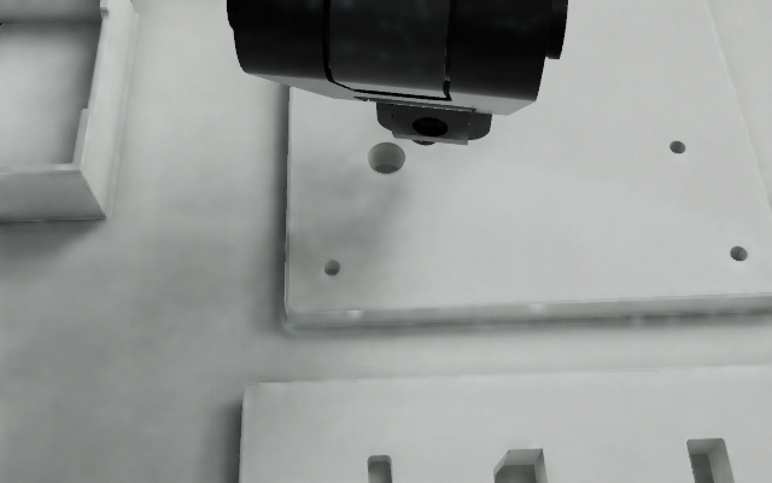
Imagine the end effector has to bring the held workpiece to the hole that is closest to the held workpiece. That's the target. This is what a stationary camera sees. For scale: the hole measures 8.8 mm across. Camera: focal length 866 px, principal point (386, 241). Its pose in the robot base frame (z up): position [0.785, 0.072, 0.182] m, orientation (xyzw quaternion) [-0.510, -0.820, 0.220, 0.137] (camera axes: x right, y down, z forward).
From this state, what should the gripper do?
Tilt the held workpiece's upper end 6.5 deg to the left and 6.7 deg away from the viewer, pivoting on its leading end. Shift the held workpiece 8.7 mm to the left and 1.1 mm away from the viewer. Then guide it straight in.
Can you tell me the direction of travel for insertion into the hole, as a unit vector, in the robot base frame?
[0.00, 0.00, -1.00]
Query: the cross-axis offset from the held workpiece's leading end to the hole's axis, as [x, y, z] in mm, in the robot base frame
[2.5, -8.3, 0.0]
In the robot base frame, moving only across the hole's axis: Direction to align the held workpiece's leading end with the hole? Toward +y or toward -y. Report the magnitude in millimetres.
8.3 mm -y
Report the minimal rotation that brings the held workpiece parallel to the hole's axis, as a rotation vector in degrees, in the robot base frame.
[9, -3, 0]
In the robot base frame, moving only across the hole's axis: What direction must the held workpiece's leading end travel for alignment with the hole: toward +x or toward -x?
+x
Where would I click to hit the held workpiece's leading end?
(424, 130)
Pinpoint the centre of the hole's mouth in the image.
(386, 157)
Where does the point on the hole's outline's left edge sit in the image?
(367, 157)
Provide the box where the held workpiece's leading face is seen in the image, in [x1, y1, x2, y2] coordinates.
[406, 114, 442, 146]
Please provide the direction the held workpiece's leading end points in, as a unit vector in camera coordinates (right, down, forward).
[-0.11, 0.39, 0.91]
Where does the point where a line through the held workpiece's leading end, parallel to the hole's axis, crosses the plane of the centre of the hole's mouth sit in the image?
(422, 162)
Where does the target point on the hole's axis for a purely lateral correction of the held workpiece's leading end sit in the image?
(386, 125)
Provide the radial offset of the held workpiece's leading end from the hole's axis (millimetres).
8.7
